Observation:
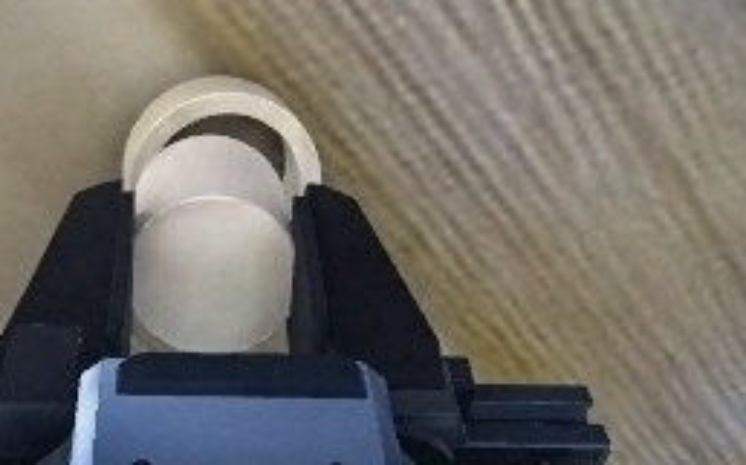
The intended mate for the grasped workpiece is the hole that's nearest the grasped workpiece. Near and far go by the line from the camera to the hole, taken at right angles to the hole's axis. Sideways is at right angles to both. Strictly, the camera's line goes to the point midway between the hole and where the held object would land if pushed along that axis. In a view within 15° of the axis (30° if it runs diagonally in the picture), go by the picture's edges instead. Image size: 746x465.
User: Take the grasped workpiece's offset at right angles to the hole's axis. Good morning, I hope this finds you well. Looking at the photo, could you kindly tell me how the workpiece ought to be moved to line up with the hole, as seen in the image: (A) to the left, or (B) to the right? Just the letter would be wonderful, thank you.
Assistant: B

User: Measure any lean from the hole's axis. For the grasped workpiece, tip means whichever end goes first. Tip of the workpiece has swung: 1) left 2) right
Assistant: 2

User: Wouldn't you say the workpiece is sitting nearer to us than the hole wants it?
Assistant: Yes

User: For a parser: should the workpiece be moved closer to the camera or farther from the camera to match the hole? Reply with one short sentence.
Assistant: It should be moved farther from the camera.

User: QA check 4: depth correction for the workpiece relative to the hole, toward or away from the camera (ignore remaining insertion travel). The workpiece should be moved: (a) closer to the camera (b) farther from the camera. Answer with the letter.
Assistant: b
